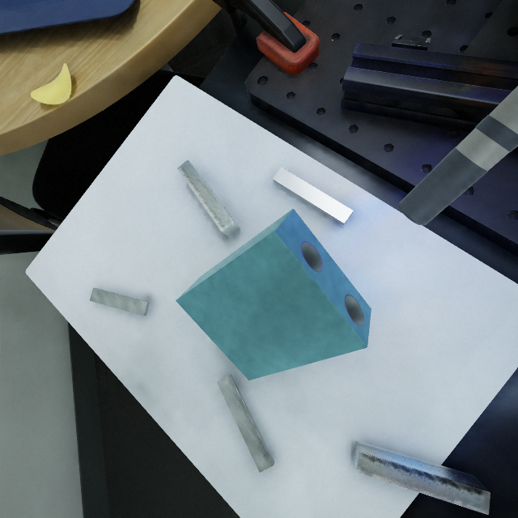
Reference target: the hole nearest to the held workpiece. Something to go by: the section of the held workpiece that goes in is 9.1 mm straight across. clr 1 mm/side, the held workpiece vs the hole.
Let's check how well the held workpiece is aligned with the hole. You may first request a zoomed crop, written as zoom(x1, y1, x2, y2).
zoom(208, 70, 518, 380)
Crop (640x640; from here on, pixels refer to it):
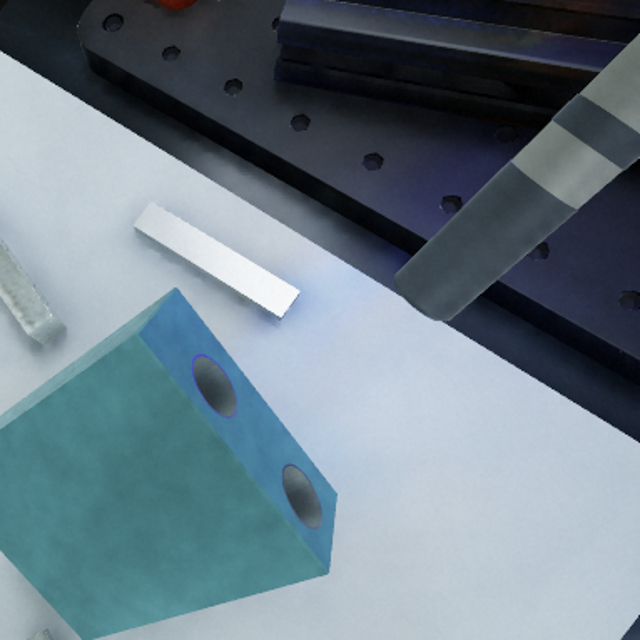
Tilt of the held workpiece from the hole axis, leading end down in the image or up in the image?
down
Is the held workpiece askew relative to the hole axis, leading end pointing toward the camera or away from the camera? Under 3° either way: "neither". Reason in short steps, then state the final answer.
If it were straight, the held workpiece would be seen about 82° from end-on
It's seen about 74° from end-on
Its back end leans 82 - 74 = 8° toward the camera, so its leading end points away from the camera
Answer: away
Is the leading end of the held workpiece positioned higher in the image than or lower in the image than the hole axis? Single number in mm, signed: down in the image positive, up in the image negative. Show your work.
Leading end at (418, 300), hole at (215, 385)
Gap along the axis ≈ 32.7 mm
Pushed straight in, it lands at (224, 404)
Its miss has a component of 20.6 px down in the image
Scale that way ≈ 5.97 px/mm
Offset = 20.6 / 5.97 = 3.5 mm
Answer: 3.5
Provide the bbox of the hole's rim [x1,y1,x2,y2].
[193, 356, 235, 415]
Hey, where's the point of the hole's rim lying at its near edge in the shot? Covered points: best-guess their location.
(201, 392)
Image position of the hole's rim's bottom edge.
(231, 414)
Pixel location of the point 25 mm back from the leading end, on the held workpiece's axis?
(604, 128)
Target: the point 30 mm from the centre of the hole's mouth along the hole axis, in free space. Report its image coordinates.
(386, 288)
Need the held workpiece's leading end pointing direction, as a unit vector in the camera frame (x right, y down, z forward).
[-0.44, 0.63, 0.65]
